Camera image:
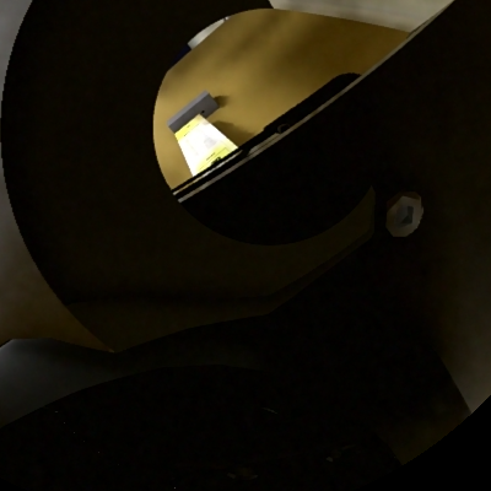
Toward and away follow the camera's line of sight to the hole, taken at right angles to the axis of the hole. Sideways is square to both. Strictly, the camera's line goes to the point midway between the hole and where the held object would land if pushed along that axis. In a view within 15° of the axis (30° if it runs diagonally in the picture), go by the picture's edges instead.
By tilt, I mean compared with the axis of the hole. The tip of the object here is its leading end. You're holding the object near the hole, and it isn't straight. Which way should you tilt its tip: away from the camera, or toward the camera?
toward

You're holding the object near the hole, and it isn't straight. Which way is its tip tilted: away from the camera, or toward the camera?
away

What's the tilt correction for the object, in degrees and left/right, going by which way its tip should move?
3° right

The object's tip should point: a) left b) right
b

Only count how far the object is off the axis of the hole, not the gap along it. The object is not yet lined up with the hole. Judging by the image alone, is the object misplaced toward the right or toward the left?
Toward the left

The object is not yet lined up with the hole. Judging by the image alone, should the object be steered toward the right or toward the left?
Toward the right
